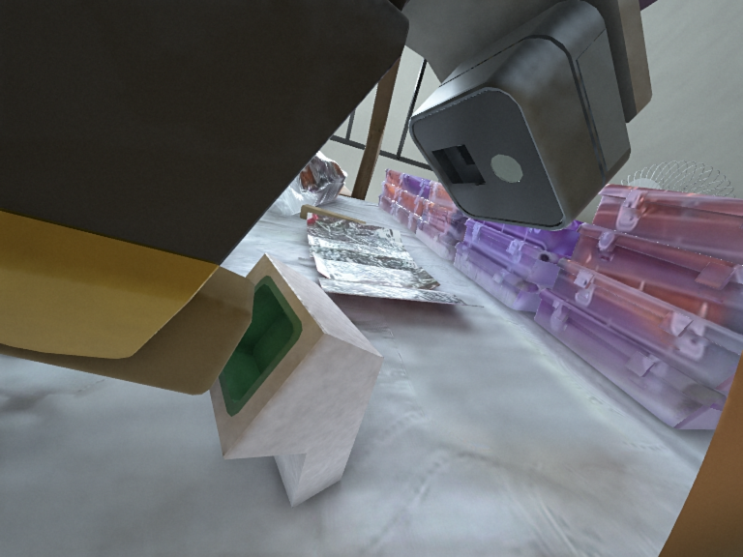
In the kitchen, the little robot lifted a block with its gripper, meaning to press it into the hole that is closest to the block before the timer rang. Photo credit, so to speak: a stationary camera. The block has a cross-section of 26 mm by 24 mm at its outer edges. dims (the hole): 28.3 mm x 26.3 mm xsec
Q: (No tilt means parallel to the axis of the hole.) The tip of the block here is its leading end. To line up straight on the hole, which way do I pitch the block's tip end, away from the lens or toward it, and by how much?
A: Away from the lens, 21°
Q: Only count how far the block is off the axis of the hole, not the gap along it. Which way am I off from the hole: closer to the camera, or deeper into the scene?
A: Closer to the camera.
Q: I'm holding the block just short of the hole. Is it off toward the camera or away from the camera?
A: It's off toward the camera.
